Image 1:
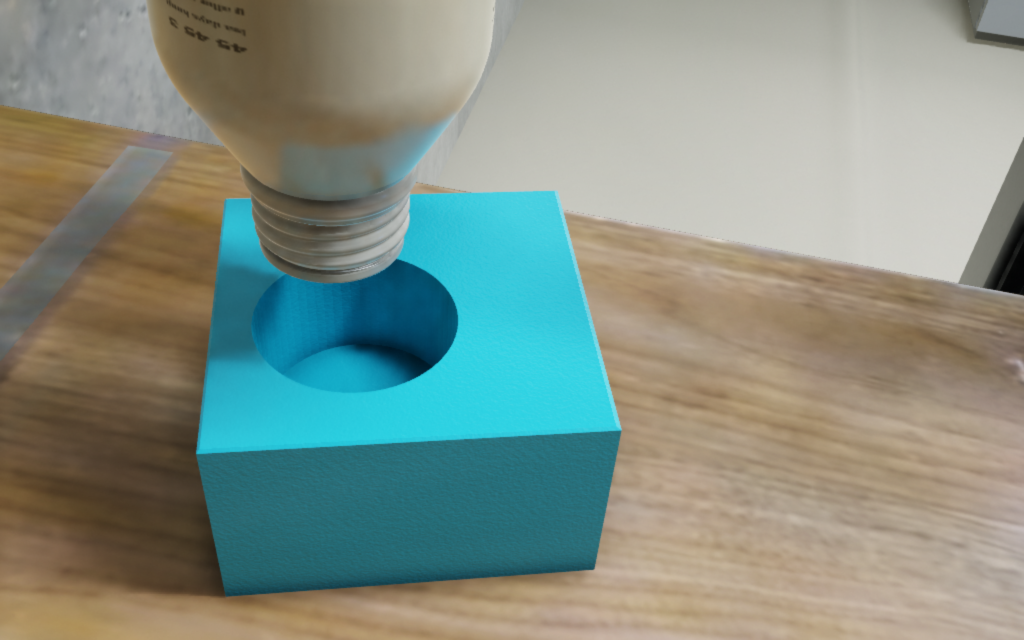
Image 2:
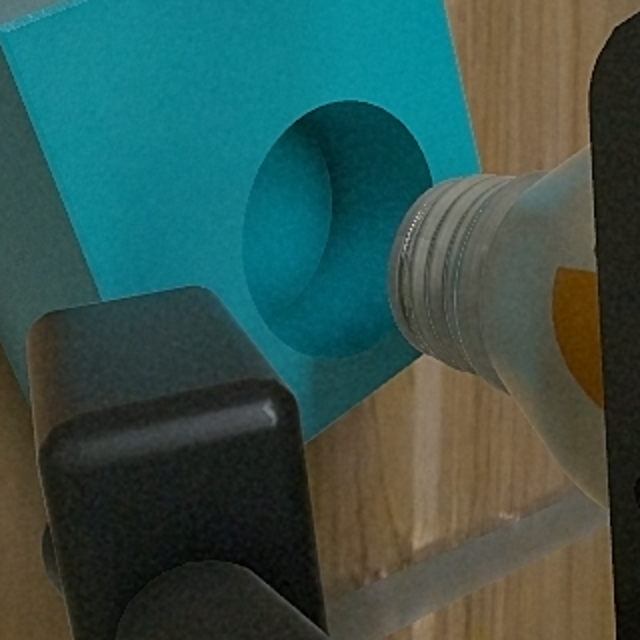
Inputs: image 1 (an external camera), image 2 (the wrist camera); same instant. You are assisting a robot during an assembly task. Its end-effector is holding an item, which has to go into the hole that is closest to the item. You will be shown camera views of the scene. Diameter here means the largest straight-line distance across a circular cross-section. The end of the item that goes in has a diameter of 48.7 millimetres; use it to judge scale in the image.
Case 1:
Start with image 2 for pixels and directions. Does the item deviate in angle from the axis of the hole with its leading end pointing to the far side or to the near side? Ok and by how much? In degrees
2 degrees to the far side
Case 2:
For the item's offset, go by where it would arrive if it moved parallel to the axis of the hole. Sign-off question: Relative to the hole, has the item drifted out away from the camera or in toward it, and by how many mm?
Out away from the camera, 3.5 mm
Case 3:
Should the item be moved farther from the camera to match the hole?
No
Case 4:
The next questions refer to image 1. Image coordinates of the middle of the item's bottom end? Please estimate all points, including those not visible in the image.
(332, 240)
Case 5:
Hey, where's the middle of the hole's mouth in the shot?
(356, 318)
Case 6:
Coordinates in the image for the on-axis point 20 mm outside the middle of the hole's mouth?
(353, 256)
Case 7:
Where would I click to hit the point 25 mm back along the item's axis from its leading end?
(329, 147)
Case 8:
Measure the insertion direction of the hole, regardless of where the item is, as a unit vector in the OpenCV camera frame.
[-0.06, 0.74, 0.67]
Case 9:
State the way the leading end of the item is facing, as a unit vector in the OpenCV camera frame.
[-0.08, 0.76, 0.65]
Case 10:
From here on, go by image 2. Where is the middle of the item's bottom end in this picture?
(453, 268)
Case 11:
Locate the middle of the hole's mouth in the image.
(346, 231)
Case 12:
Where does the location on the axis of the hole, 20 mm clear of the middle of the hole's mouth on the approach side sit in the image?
(419, 244)
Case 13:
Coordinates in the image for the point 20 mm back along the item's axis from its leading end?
(537, 284)
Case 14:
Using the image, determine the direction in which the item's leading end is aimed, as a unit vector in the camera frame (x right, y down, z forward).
[-0.65, -0.14, 0.74]
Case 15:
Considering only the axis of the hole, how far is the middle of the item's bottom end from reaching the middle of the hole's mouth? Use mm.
26.0 mm
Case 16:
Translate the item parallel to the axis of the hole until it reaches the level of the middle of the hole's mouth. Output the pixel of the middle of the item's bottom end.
(356, 249)
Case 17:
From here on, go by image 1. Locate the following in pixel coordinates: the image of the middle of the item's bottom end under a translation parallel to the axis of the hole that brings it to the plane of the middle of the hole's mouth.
(337, 322)
